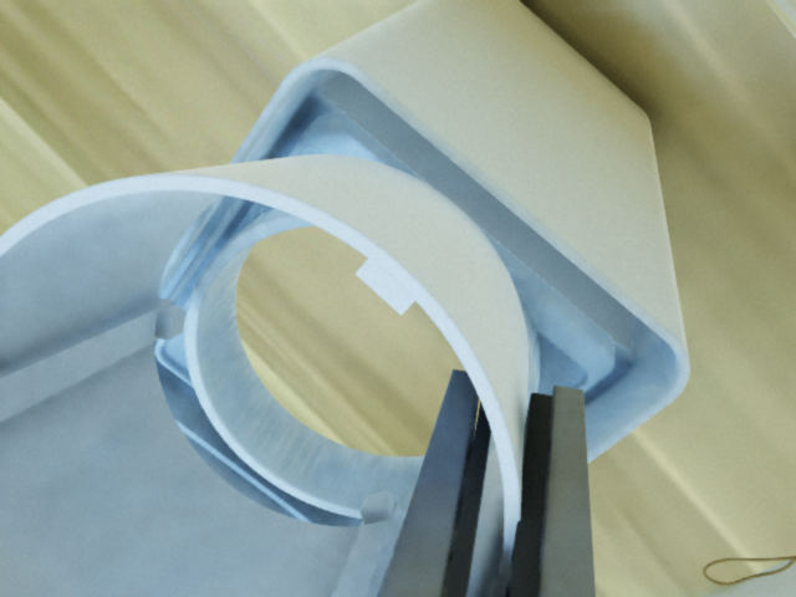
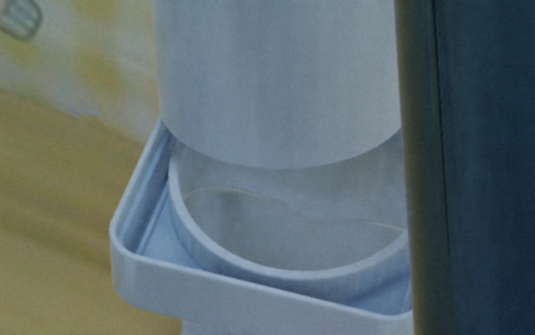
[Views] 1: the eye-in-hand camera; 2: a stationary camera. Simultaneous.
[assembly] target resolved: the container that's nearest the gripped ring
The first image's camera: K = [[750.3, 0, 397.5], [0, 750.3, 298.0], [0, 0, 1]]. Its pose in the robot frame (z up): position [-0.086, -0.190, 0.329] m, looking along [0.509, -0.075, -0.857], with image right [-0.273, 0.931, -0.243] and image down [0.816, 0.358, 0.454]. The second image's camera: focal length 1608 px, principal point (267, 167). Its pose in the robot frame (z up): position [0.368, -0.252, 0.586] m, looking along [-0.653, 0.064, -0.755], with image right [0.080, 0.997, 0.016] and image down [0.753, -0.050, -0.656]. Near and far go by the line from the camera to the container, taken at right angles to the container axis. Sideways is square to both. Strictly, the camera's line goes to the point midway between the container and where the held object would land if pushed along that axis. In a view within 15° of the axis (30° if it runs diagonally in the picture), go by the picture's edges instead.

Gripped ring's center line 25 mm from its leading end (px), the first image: (289, 397)
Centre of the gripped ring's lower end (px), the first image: (328, 355)
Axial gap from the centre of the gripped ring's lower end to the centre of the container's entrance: 13 mm
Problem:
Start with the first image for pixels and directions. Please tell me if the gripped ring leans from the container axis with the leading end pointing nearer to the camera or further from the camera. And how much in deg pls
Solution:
15° further
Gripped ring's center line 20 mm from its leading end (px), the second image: (283, 44)
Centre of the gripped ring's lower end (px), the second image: (285, 97)
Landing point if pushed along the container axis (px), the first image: (347, 324)
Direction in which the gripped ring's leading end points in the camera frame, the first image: [0.18, -0.22, 0.96]
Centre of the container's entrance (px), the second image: (305, 154)
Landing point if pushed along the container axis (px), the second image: (284, 125)
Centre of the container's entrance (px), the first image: (357, 379)
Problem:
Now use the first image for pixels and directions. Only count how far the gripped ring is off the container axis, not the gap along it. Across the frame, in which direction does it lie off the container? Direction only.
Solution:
left
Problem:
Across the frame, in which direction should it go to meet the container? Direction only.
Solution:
right
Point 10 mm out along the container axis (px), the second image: (306, 133)
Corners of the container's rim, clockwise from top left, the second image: (212, 10), (487, 70), (416, 323), (104, 246)
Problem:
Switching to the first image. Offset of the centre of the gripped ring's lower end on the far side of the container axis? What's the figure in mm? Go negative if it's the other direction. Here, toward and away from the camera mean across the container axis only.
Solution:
-12
